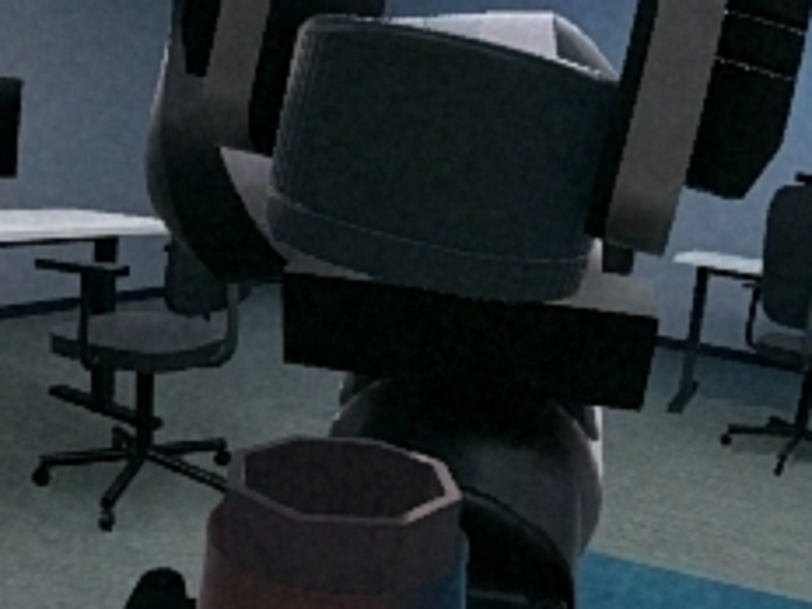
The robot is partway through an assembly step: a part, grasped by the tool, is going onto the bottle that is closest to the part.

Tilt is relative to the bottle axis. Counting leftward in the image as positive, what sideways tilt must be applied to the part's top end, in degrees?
7°
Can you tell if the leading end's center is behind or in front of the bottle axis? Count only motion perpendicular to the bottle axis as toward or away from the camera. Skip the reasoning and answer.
In front
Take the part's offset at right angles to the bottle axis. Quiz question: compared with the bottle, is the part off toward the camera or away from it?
Toward it
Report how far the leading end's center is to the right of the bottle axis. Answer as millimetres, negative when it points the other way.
+6.0
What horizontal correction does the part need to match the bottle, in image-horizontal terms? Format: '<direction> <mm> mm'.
left 6.0 mm
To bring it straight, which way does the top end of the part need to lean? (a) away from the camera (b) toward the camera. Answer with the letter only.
a
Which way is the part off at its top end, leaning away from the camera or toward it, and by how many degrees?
Toward the camera, 7°
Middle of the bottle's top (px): [340, 473]
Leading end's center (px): [422, 250]
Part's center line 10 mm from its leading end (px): [446, 143]
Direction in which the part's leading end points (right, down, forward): [-0.20, 0.93, 0.30]
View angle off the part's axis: 78 degrees
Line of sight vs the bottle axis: 69 degrees
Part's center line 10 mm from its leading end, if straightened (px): [433, 141]
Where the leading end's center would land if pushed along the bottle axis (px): [399, 487]
